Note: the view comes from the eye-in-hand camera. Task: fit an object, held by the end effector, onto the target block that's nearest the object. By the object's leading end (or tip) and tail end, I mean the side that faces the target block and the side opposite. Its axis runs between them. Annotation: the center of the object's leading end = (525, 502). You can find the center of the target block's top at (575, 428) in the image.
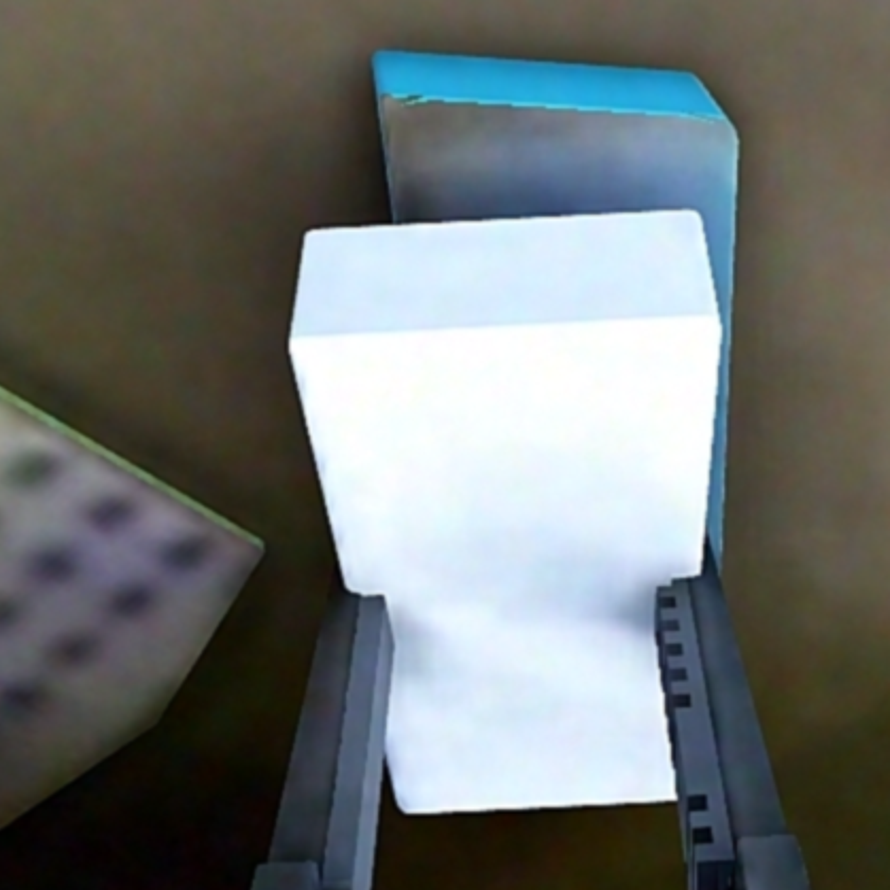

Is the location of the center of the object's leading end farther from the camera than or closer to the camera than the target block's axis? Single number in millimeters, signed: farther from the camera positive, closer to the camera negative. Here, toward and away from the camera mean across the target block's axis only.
-2.8

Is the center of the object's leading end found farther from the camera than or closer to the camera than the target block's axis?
Closer

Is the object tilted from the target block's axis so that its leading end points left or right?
Right

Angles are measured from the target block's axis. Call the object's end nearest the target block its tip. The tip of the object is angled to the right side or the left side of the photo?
It is angled to the right side.

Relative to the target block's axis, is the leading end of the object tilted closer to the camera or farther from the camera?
Closer

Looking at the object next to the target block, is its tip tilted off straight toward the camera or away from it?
Its tip is tilted off toward the camera.
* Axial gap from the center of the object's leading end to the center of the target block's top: 16.8 mm
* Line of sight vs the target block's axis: 37°
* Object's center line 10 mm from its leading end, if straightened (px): (537, 549)
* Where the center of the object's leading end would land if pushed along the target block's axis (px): (508, 432)
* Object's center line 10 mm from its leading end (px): (527, 562)
